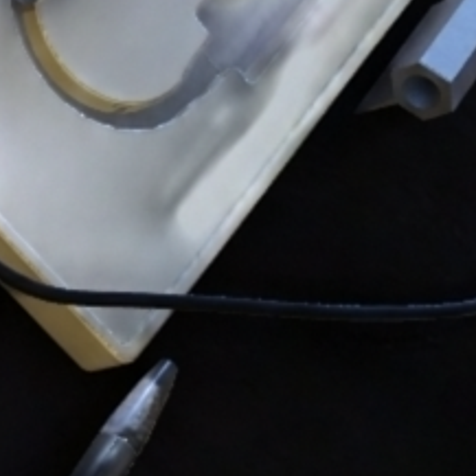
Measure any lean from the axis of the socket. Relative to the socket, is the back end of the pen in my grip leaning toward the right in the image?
Yes

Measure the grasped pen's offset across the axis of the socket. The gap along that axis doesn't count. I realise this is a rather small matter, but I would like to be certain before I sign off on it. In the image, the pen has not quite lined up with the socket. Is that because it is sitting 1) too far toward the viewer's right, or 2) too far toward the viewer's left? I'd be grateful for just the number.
2
